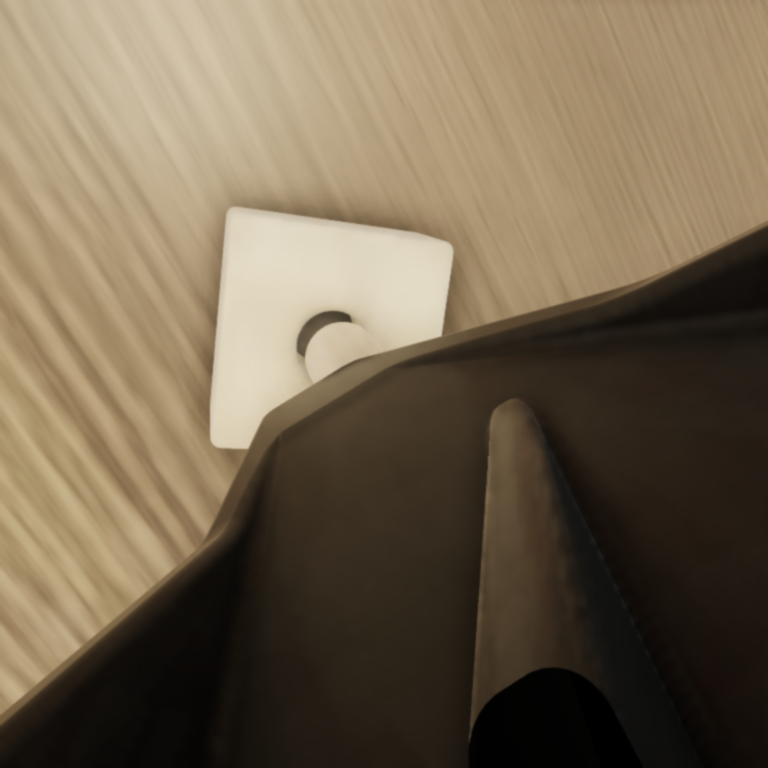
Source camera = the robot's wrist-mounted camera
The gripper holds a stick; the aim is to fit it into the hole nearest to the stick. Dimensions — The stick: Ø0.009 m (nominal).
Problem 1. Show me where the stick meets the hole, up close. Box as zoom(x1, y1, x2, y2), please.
zoom(270, 310, 430, 470)
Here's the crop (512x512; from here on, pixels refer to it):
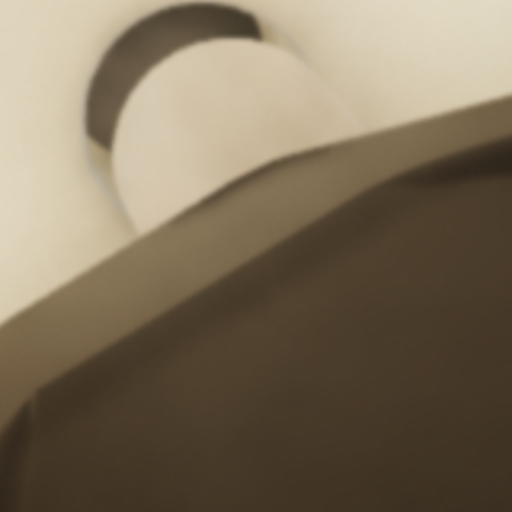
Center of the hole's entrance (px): (203, 121)
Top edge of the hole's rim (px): (201, 3)
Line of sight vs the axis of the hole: 14 degrees
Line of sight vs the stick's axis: 20 degrees
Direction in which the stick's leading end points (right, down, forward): [-0.24, -0.32, 0.92]
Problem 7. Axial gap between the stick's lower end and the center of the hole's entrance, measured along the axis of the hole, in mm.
Unclear when looking along the axis: roughly 0 to 7 mm. A look from the side would settle it.
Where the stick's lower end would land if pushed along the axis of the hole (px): (209, 124)
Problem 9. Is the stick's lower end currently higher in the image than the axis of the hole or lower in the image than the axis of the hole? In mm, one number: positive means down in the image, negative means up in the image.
0.1
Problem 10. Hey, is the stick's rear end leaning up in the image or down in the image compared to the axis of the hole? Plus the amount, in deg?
Down, 5 degrees
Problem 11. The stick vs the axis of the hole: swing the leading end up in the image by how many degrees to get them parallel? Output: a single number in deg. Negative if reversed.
-5
